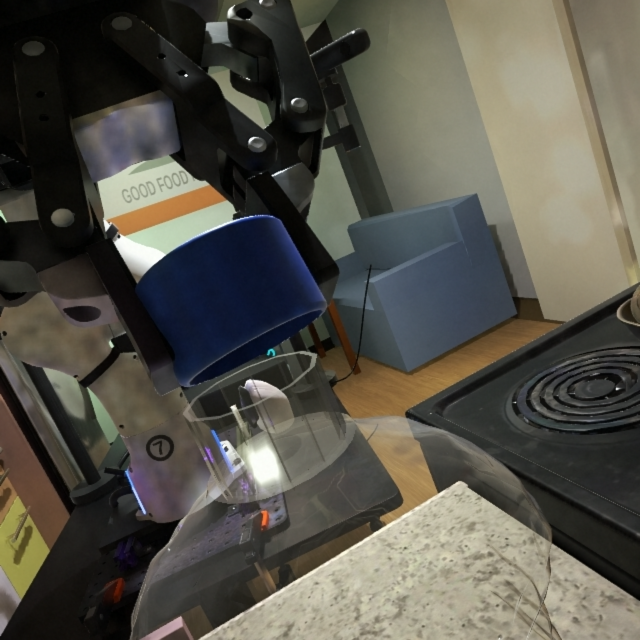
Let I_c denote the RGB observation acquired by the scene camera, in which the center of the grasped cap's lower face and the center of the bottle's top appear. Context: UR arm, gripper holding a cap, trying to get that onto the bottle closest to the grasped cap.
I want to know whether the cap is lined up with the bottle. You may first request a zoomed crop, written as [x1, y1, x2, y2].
[110, 200, 450, 540]
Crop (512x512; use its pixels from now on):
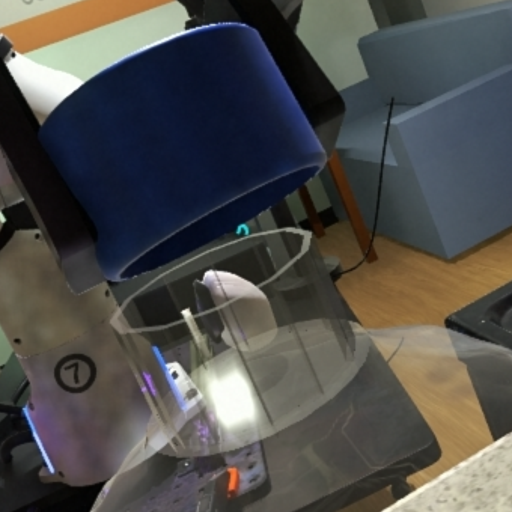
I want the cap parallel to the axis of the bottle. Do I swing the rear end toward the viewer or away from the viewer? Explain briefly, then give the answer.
If it were straight, the cap would be seen about 78° from end-on
It's seen about 96° from end-on
Its rear end leans 96 - 78 = 18° away from the viewer, so its leading end points toward the viewer
=> Toward
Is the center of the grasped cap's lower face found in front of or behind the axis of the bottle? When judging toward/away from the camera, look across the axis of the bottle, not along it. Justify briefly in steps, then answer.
Leading end at (222, 222), bottle at (212, 276)
Gap along the axis ≈ 7.2 mm
Pushed straight on, it lands at (239, 260)
Its miss has a component of 2.9 px away from the viewer
Scale that way ≈ 1.54 px/mm
Offset = 2.9 / 1.54 = 1.9 mm
=> Behind
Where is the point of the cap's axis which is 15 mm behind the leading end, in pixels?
(179, 146)
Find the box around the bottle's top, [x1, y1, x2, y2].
[109, 228, 311, 333]
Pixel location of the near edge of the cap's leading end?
(214, 208)
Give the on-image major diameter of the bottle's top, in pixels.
220 px
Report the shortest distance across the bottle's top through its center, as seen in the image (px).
58 px
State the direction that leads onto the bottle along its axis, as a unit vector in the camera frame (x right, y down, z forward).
[0.37, 0.91, 0.20]
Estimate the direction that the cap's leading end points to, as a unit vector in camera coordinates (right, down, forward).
[0.49, 0.86, -0.10]
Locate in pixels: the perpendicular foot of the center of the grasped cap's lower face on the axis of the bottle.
(194, 237)
